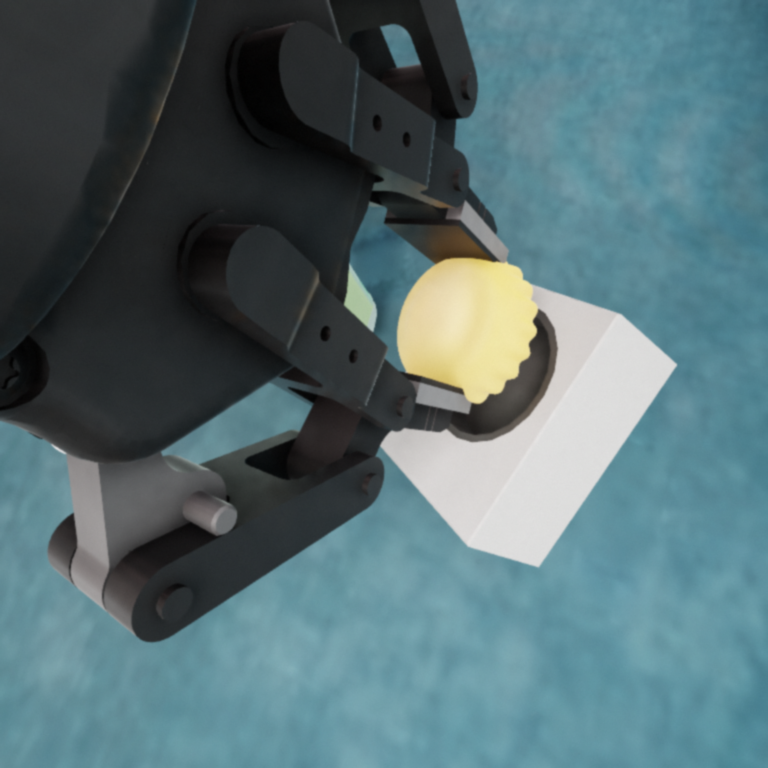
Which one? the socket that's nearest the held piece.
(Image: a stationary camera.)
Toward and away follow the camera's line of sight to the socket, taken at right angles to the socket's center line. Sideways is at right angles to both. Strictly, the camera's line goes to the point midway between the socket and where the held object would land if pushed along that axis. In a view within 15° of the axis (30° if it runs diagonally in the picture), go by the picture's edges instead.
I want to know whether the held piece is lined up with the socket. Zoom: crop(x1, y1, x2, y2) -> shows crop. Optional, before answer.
crop(370, 180, 660, 470)
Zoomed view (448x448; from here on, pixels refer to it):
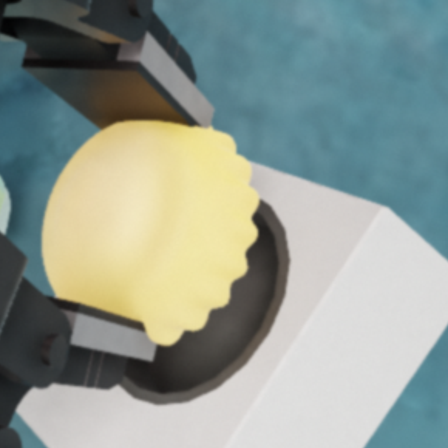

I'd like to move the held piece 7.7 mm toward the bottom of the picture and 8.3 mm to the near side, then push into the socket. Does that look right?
Not yet. That move goes the wrong way. Tilt the held piece's back end 7.3° toward the top of the picture and 8.1° to the far side, pivoting on its leading end. Shift the held piece 7.7 mm toward the bottom of the picture and 8.3 mm to the far side. Then slide it straight in.

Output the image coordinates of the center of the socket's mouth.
x=185, y=293

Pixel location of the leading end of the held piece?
x=166, y=238

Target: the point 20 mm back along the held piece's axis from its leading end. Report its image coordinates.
x=99, y=211

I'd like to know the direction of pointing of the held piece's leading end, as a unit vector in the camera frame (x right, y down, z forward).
[0.74, 0.20, 0.64]

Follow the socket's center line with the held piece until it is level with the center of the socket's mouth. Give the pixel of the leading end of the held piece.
x=227, y=278

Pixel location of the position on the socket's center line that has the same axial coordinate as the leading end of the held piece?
x=125, y=256

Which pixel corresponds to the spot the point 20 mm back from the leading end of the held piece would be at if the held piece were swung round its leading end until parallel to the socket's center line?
x=98, y=194
